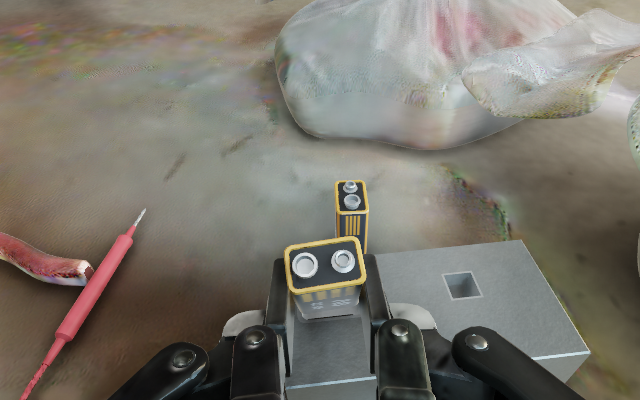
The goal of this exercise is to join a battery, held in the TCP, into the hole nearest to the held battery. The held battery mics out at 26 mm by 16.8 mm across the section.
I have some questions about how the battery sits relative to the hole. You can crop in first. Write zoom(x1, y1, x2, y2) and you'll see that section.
zoom(240, 160, 440, 360)
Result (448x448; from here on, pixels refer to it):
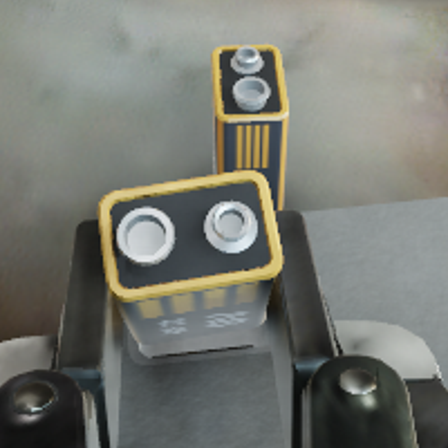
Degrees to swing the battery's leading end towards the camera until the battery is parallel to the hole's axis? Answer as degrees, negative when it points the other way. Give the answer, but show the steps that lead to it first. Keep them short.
Leading end at (194, 292)
30 mm back along its center line: (191, 256)
If it were straight, that would be at (190, 190)
The difference has a component of 56.6 px towards the camera
At about 4.75 px/mm, that's 56.6 / 4.75 = 11.9 mm
Its upper end leans asin(11.9 / 30) = 23° that way, so its leading end points away from the camera
Answer: 23
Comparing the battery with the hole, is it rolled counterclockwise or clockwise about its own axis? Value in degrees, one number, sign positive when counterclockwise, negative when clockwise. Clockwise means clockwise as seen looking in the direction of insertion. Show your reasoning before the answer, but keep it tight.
Across its leading end, its midline runs from (127, 303) to (261, 281)
Matched to the hole, that would run from (127, 301) to (261, 284)
So it's rolled about 2° counterclockwise
Answer: 2
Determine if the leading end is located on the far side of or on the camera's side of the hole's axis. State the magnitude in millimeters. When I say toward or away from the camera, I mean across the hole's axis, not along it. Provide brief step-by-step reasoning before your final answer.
Leading end at (194, 292), hole at (204, 312)
Gap along the axis ≈ 7.0 mm
Pushed straight in, it lands at (195, 313)
Its miss has a component of 0.6 px towards the camera
Scale that way ≈ 4.36 px/mm
Offset = 0.6 / 4.36 = 0.1 mm
Answer: camera's side, 0.1 mm
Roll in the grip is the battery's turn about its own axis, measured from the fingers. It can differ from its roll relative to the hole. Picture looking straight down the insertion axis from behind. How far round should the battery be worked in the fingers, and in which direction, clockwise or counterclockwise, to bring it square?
7° clockwise
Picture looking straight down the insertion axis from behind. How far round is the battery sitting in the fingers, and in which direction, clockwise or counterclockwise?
7° counterclockwise
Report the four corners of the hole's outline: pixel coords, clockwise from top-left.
(133, 282), (264, 268), (280, 344), (139, 360)
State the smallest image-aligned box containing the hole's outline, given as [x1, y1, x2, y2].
[133, 268, 280, 360]
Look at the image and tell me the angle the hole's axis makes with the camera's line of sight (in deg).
33°
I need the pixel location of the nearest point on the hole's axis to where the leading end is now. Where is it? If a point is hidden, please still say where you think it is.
(203, 291)
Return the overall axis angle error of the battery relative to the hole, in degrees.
23°
